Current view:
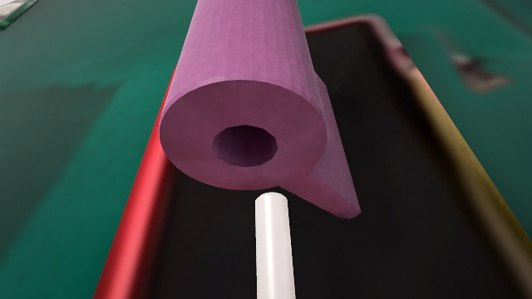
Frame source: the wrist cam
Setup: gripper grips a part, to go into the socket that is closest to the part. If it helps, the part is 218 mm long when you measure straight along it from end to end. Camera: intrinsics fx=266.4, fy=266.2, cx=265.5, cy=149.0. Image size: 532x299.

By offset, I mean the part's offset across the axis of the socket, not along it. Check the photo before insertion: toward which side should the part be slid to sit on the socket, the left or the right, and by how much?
The left, 3.5 mm
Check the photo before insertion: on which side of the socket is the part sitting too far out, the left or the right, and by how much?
The right, 3.5 mm
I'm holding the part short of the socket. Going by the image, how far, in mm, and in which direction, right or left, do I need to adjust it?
3.5 mm, left
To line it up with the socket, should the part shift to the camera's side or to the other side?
the camera's side
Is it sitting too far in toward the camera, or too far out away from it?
Too far out away from it
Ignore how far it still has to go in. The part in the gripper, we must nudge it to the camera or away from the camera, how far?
To the camera, 7.3 mm.
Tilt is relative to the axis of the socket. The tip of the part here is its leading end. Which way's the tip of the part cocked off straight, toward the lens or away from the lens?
Toward
